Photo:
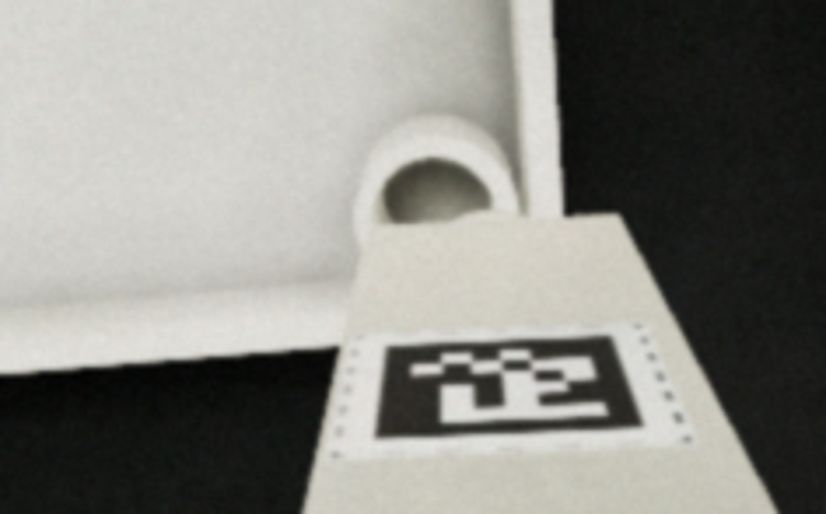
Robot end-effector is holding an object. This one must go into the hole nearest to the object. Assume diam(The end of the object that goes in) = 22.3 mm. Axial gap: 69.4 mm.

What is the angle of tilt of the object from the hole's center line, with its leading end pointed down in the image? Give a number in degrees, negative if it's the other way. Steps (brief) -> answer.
Leading end at [489, 276]
50 mm back along its center line: [506, 416]
If it were straight, that would be at [506, 417]
The difference has a component of 1.1 px up in the image
At about 8.75 px/mm, that's 1.1 / 8.75 = 0.1 mm
Its back end leans asin(0.1 / 50) = 0° that way
Answer: 0
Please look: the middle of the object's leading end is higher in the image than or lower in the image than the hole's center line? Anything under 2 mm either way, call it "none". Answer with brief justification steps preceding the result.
Leading end at [489, 276], hole at [434, 218]
Gap along the axis ≈ 69.4 mm
Pushed straight in, it lands at [477, 171]
Its miss has a component of 47.4 px up in the image
Scale that way ≈ 5.03 px/mm
Offset = 47.4 / 5.03 = 9.4 mm
Answer: Higher
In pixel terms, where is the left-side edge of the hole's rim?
[372, 219]
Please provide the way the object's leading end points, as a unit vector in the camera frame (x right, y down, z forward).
[-0.01, -0.37, 0.93]
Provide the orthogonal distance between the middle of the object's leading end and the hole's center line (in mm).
12.6
